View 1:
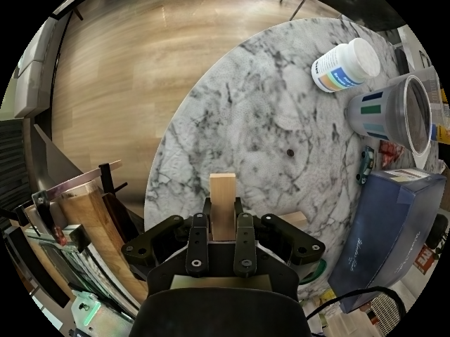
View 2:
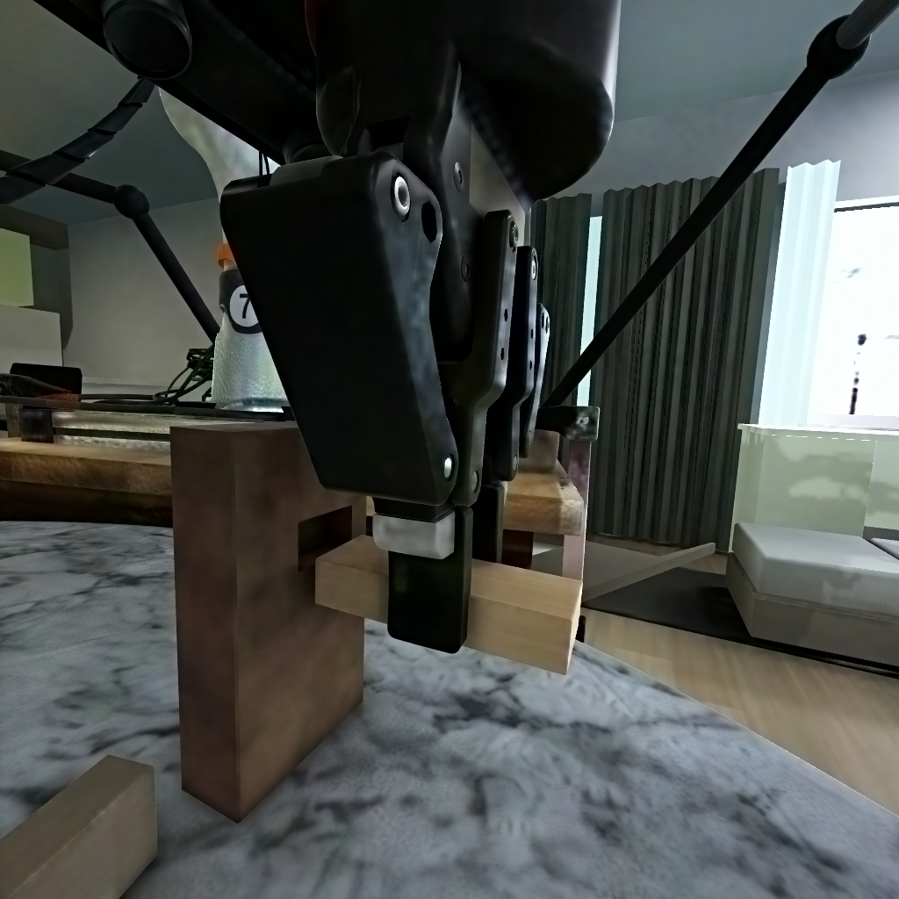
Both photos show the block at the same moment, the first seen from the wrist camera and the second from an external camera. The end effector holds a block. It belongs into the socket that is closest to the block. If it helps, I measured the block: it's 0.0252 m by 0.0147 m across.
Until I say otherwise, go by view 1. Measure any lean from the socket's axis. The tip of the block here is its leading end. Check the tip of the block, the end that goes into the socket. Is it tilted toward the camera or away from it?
Toward the camera

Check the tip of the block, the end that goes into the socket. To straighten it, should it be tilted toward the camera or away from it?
Away from it

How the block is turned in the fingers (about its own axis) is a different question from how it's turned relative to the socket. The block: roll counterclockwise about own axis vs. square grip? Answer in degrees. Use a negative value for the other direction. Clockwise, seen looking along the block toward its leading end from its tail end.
1.0

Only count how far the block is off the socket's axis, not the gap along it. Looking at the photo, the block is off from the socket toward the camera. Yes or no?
No

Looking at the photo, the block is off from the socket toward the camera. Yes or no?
No

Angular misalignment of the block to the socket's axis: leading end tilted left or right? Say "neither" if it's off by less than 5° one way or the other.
neither

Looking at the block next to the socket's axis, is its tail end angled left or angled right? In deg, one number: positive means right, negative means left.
-3.2
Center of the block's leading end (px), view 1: (224, 237)
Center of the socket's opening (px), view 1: (223, 245)
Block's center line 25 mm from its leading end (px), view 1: (223, 219)
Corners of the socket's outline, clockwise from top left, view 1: (212, 240), (234, 241), (235, 250), (211, 249)
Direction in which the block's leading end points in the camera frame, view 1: [0.02, 0.98, 0.21]
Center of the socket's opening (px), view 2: (327, 536)
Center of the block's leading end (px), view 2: (339, 566)
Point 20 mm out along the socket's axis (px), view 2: (377, 546)
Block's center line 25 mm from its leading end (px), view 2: (407, 583)
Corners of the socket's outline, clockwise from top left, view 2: (298, 522), (352, 504), (351, 547), (298, 572)
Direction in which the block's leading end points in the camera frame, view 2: [-0.92, -0.11, 0.37]
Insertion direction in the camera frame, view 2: [-0.90, -0.08, 0.42]
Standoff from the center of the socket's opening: 5.5 mm
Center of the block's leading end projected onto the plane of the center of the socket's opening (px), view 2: (326, 563)
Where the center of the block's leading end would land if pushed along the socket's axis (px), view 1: (224, 240)

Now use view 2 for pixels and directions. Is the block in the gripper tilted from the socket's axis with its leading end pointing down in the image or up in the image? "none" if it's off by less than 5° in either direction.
none

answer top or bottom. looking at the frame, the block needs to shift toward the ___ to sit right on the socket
top

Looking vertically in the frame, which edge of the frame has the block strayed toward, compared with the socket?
The bottom edge

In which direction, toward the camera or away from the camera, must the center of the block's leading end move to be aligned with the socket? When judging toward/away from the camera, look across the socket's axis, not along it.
Toward

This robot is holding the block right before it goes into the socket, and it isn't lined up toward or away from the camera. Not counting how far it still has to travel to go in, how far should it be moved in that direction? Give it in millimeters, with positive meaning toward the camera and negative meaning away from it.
+3.5 mm
